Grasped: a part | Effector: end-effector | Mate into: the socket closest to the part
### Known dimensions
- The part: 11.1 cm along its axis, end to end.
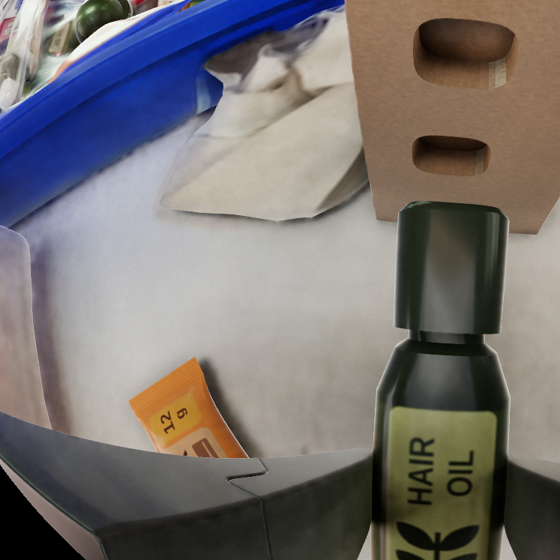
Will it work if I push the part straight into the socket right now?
No. Tilt the part's rear end 14° toward the camera, pivoting on its leading end. Shift the part 12.0 mm toward the camera. Then push it straight in.
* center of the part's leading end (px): (453, 212)
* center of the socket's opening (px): (464, 56)
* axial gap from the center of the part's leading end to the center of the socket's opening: 36.3 mm
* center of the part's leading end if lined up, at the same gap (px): (454, 183)
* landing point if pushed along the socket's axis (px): (463, 90)
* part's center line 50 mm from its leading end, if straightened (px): (437, 457)
